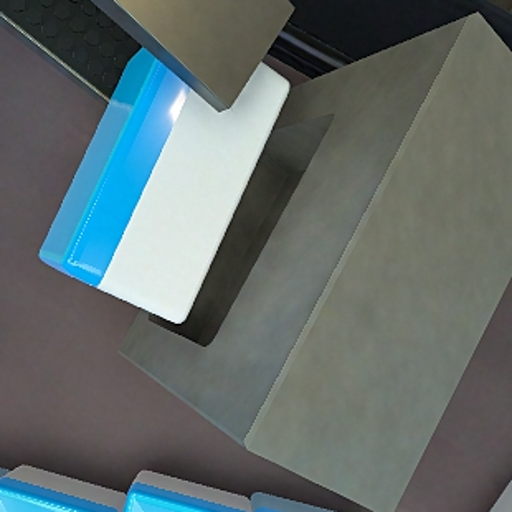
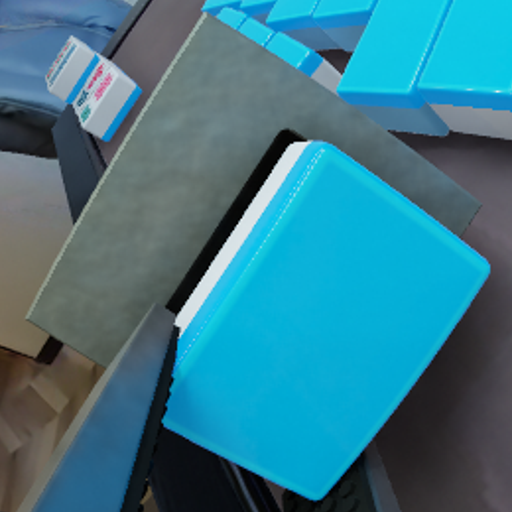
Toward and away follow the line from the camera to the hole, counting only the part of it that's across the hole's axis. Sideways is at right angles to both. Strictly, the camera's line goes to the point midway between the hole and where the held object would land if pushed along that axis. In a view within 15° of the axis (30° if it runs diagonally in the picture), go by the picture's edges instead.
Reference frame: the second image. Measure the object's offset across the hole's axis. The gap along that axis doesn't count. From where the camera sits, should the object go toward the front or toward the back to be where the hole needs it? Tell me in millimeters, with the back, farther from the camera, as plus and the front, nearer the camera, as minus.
-1.7 mm
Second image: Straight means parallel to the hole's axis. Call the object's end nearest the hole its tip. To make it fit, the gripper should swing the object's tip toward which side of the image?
Right
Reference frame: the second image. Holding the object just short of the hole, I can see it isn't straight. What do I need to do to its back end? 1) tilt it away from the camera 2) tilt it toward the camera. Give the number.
1
